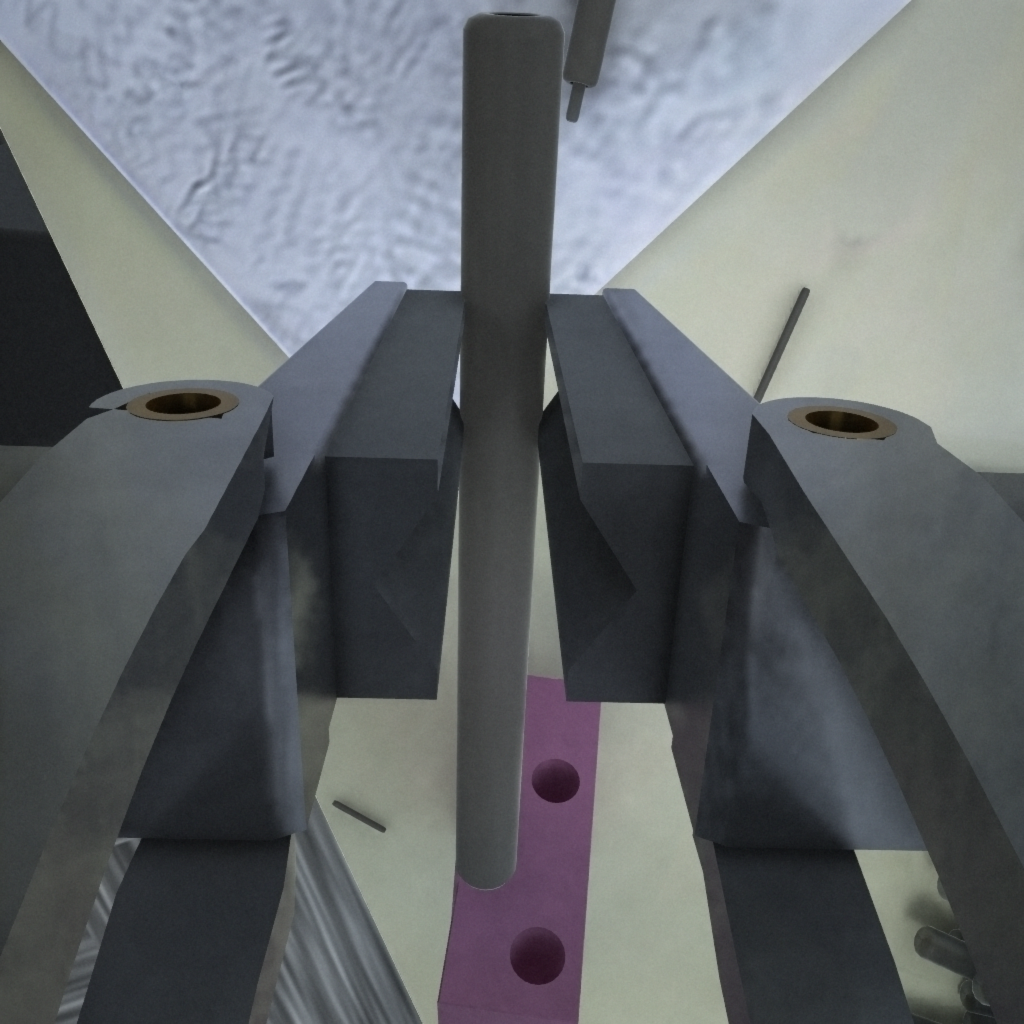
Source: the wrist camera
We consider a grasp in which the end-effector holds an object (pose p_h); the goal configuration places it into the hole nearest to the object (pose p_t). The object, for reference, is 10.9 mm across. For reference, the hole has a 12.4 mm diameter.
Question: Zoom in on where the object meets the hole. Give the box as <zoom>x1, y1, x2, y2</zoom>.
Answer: <zoom>120, 564, 580, 1024</zoom>
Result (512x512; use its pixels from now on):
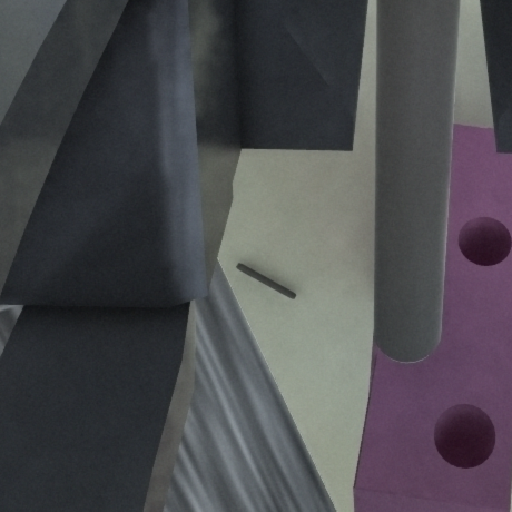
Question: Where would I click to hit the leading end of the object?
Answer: (407, 339)
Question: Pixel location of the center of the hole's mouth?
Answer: (464, 435)
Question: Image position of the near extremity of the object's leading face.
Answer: (403, 367)
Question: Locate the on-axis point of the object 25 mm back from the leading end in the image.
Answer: (410, 230)
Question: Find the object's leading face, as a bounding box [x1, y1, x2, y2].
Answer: [373, 311, 440, 367]
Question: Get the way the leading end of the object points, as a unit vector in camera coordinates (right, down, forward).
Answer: [-0.04, 0.86, 0.52]
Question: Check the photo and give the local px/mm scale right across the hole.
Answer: 5.0
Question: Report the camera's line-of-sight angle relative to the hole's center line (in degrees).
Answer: 20
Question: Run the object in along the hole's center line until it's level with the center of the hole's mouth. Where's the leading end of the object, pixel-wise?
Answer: (402, 451)
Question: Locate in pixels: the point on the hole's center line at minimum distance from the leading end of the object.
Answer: (482, 321)
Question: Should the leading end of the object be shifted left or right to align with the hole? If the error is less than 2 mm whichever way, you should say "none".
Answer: right
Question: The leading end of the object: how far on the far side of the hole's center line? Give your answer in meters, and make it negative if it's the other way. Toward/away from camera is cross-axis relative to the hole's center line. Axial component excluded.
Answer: -0.0045
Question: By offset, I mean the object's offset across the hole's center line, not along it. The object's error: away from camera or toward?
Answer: Toward the camera.
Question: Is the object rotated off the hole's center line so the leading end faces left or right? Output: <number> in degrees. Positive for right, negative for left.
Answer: +1
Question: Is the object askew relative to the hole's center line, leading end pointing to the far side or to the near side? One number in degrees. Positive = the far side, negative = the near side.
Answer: -14
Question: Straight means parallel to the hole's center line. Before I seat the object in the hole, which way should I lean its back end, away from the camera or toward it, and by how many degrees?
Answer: Toward the camera, by 14 degrees.
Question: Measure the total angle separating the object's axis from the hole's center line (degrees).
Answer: 14
